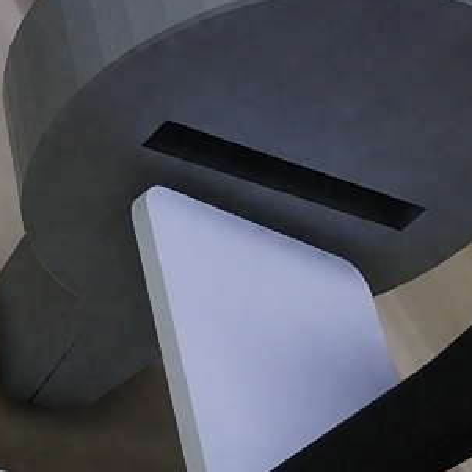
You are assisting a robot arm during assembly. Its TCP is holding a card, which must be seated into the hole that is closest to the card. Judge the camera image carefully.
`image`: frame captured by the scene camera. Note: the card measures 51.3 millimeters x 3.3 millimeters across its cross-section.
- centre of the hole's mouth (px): [291, 178]
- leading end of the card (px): [250, 229]
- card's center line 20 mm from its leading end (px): [280, 339]
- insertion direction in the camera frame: [-0.16, -0.74, 0.65]
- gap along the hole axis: 3.6 mm
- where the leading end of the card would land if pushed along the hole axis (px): [245, 211]
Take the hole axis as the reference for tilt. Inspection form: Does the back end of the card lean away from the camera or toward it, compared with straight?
The back end leans 2° away from the camera.
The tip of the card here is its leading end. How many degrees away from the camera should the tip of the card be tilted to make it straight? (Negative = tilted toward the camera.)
2°
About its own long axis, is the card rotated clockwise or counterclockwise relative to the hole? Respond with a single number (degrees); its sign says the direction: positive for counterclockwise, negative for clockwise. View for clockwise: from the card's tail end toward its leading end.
-6
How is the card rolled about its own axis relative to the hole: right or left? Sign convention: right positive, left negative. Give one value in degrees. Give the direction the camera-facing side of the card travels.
6
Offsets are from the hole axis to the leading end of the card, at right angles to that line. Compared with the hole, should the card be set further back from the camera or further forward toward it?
Further forward
